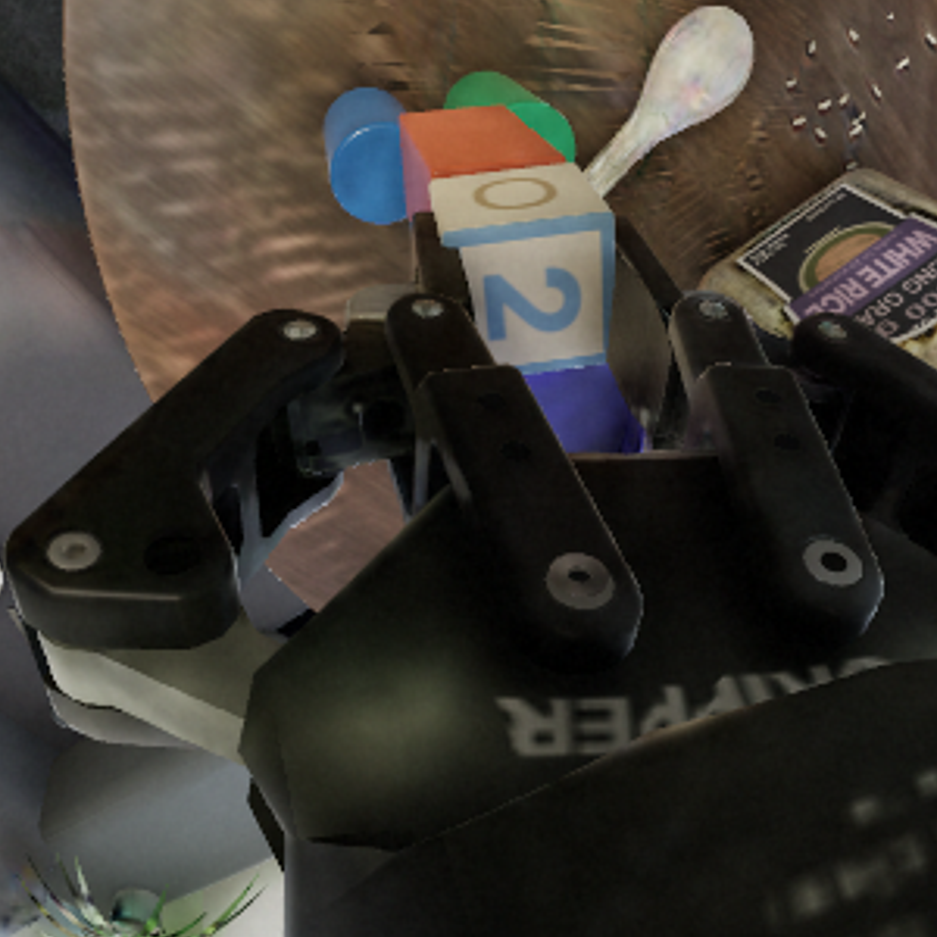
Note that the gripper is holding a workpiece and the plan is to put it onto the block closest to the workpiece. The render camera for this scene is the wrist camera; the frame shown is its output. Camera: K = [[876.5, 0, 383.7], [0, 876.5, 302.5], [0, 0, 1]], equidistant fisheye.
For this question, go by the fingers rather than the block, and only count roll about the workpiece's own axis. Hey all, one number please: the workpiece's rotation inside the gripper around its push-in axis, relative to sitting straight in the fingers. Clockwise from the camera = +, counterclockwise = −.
-9°
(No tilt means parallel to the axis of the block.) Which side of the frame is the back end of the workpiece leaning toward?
Left
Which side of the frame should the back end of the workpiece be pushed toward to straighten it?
Right
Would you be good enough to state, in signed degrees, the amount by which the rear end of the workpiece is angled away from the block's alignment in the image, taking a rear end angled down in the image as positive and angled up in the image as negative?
+2°
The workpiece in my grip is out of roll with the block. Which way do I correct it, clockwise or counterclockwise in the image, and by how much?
Clockwise, by 3°.
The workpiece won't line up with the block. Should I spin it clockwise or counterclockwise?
Spin it 3° clockwise.
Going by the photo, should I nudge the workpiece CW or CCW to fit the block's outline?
Nudge it 3° CW.
